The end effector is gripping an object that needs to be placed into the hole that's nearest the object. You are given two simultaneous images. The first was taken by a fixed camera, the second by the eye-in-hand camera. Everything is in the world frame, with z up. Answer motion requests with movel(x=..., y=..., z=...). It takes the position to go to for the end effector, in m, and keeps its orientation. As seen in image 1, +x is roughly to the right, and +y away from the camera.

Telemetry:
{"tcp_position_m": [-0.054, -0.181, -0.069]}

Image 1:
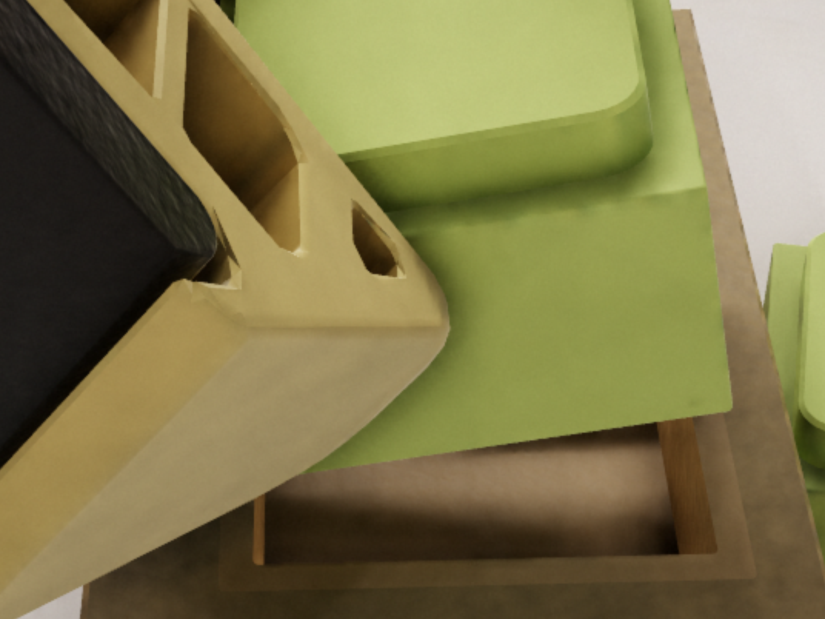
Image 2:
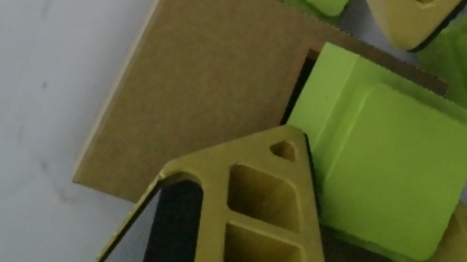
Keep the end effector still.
movel(x=-0.054, y=-0.181, z=-0.069)

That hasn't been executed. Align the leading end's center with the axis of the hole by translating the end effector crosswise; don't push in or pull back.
movel(x=-0.055, y=-0.183, z=-0.069)
